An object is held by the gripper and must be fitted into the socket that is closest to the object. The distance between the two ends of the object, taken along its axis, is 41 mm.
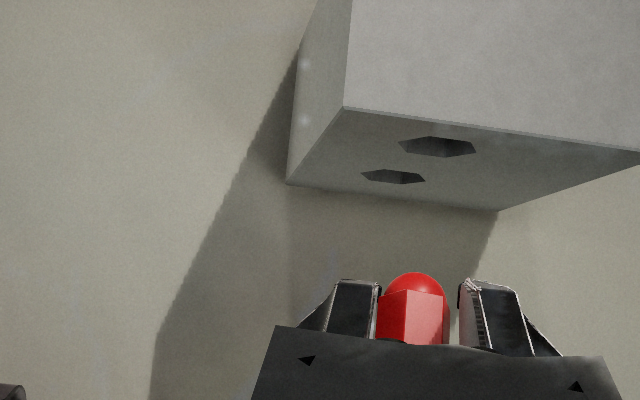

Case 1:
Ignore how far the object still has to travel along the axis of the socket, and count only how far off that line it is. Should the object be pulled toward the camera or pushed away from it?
pushed
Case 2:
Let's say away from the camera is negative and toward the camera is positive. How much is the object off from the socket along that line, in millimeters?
+5.7 mm
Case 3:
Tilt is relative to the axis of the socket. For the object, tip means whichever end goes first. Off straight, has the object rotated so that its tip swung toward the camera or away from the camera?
Away from the camera
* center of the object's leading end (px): [416, 275]
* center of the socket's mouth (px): [437, 147]
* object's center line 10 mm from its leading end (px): [413, 318]
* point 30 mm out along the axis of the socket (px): [428, 277]
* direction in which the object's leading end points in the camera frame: [0.12, -0.86, 0.50]
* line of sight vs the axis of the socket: 76°
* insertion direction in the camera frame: [0.09, -0.98, 0.17]
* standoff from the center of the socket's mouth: 30.2 mm
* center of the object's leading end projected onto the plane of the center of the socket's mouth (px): [426, 140]
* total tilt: 20°
